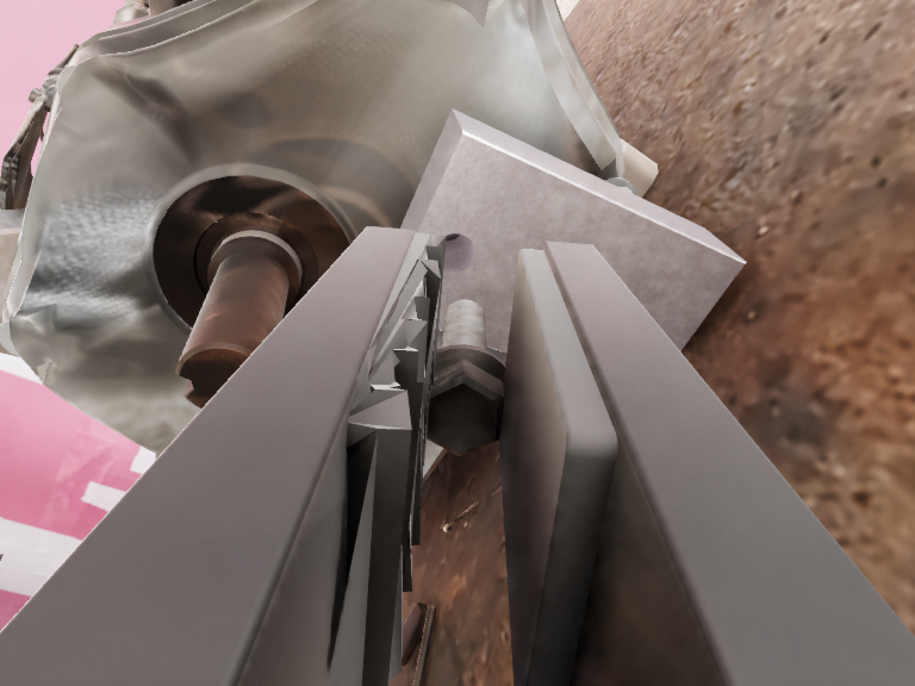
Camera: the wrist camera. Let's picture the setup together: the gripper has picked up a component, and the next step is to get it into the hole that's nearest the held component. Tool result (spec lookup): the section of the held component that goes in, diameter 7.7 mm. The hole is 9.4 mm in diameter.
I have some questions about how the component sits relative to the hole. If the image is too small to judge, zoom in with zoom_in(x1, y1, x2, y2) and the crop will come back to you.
zoom_in(280, 220, 560, 500)
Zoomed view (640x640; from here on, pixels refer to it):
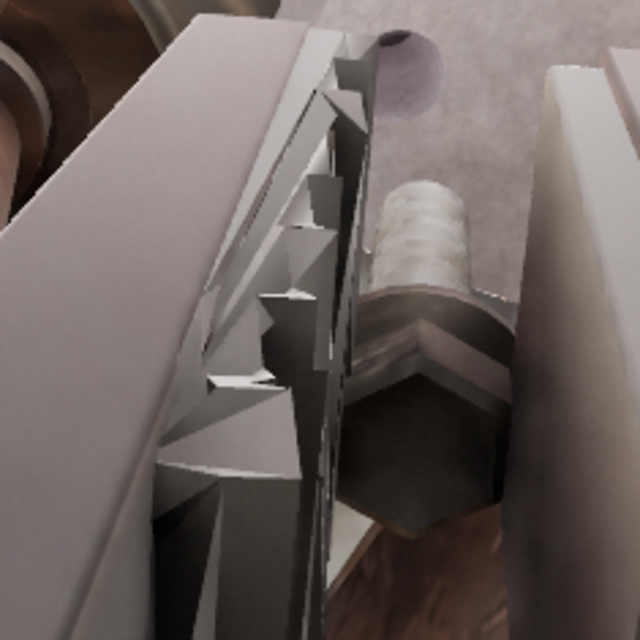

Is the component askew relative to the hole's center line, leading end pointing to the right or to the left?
right

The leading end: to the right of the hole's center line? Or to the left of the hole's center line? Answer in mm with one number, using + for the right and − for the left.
-0.9

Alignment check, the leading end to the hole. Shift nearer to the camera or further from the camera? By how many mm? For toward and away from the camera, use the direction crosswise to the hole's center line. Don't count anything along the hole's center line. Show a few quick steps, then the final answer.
Leading end at (422, 225), hole at (398, 76)
Gap along the axis ≈ 24.0 mm
Pushed straight in, it lands at (395, 105)
Its miss has a component of 27.6 px further from the camera
Scale that way ≈ 9.46 px/mm
Offset = 27.6 / 9.46 = 2.9 mm
Final answer: 2.9 mm nearer

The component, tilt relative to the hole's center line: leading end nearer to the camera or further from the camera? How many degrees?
9° further

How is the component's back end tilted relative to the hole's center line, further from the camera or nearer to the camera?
nearer
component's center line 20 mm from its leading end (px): (418, 328)
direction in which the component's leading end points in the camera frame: [0.02, -0.40, 0.92]
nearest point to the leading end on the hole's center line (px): (426, 192)
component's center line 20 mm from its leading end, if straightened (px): (453, 362)
